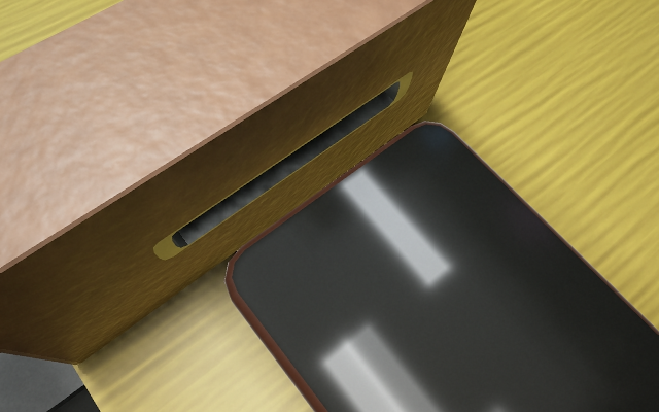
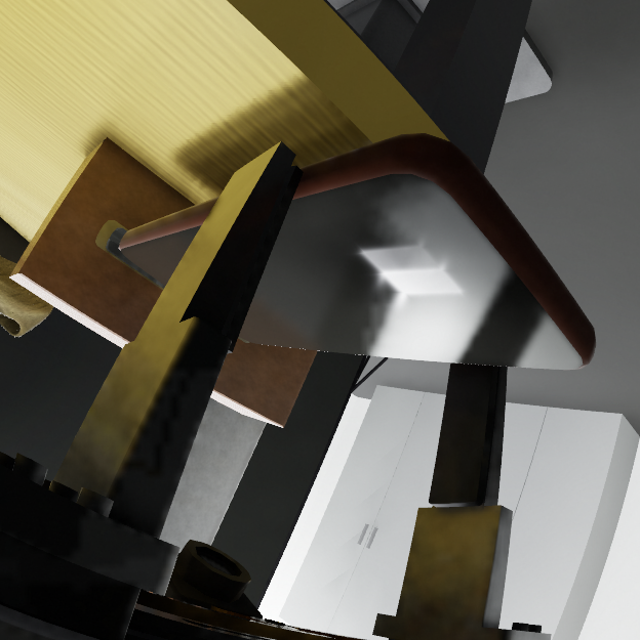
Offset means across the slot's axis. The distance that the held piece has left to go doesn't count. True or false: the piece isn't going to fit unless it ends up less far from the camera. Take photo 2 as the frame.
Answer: False
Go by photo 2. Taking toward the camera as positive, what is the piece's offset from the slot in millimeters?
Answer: 3.3 mm
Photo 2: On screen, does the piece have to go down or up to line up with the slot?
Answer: Up
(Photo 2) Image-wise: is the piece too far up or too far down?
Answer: Too far down
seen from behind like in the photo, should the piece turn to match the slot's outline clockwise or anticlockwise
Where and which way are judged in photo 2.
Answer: anticlockwise
